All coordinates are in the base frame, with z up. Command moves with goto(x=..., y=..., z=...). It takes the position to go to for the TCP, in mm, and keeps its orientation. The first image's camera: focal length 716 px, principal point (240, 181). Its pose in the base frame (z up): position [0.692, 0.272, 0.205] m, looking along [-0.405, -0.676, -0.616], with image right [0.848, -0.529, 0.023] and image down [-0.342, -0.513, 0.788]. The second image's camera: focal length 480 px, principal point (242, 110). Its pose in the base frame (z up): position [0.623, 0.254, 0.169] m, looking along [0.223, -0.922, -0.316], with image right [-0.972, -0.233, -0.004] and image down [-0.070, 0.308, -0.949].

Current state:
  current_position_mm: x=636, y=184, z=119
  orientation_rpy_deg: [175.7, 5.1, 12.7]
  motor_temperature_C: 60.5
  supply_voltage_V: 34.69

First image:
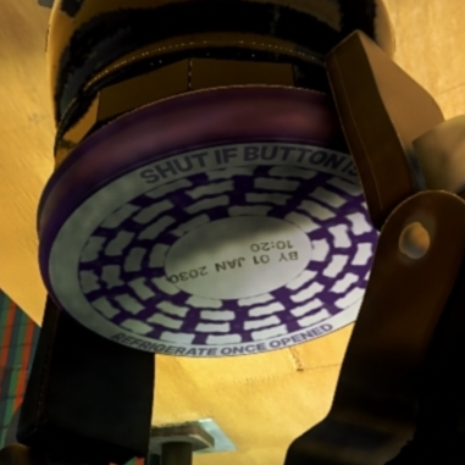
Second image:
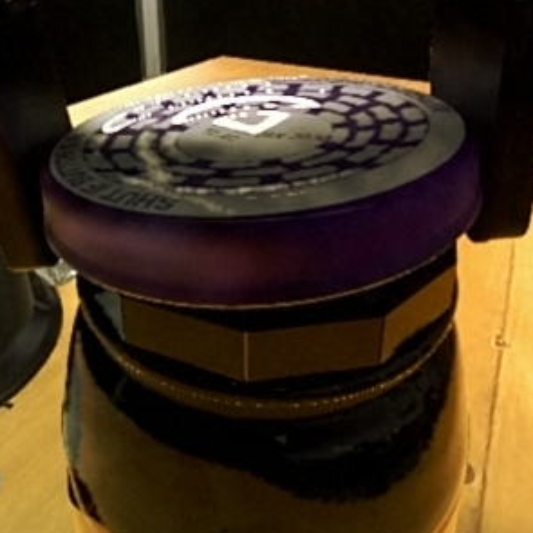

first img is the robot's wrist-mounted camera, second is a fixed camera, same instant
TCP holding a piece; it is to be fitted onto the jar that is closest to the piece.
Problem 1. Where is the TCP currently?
x=636, y=184, z=119
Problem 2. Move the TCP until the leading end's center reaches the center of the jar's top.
goto(x=635, y=185, z=116)
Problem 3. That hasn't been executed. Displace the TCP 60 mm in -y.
goto(x=636, y=124, z=119)
